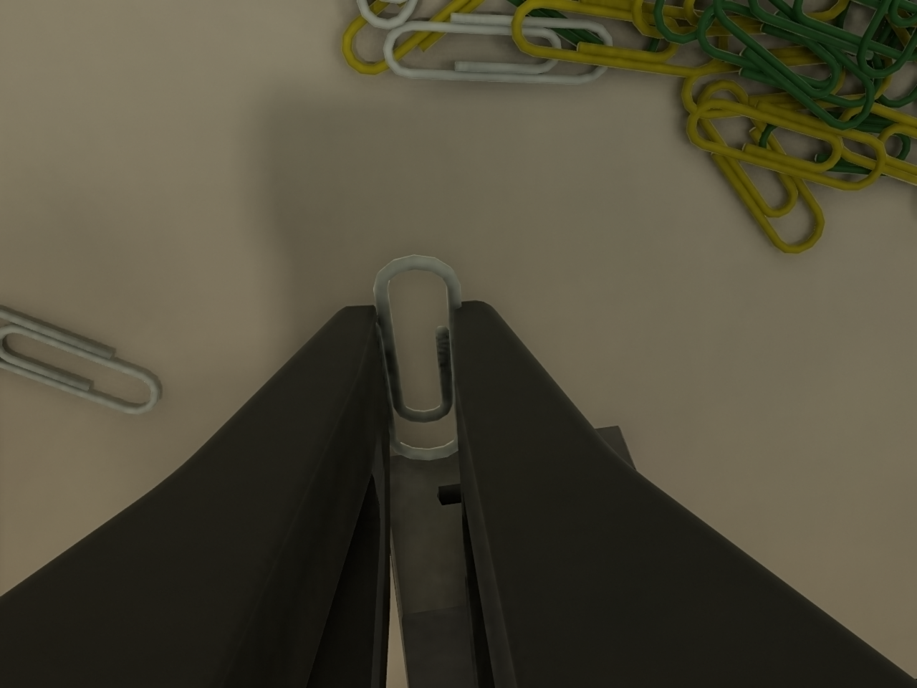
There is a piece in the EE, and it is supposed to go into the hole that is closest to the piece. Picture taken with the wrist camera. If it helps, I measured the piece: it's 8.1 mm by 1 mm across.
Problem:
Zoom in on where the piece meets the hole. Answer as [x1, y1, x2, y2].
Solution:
[210, 110, 670, 570]
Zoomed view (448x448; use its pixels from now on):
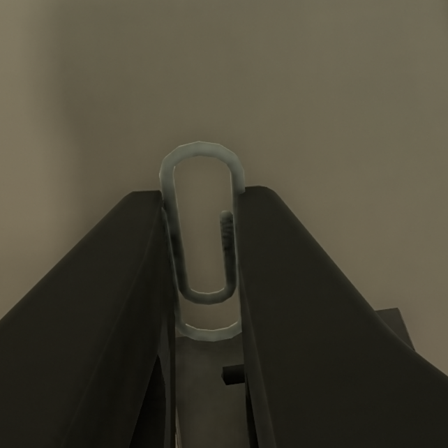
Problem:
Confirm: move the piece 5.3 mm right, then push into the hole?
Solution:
Not yet. Swing the piece's rear end 9 degrees away from the camera, pivoting on its leading end. Turn it 7 degrees counterclockwise, as seen from its rear end. Then make that move, and guide it straight in.
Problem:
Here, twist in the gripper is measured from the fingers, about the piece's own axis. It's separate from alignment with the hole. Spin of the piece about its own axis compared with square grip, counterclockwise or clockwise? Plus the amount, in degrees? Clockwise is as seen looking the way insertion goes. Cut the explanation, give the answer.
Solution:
0 degrees
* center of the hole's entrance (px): (265, 370)
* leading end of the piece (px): (213, 338)
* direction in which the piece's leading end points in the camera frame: [0.04, 0.62, 0.79]
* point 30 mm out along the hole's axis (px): (264, 149)
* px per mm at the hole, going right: 9.2
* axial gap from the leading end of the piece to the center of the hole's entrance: 6.0 mm
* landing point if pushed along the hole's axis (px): (215, 375)
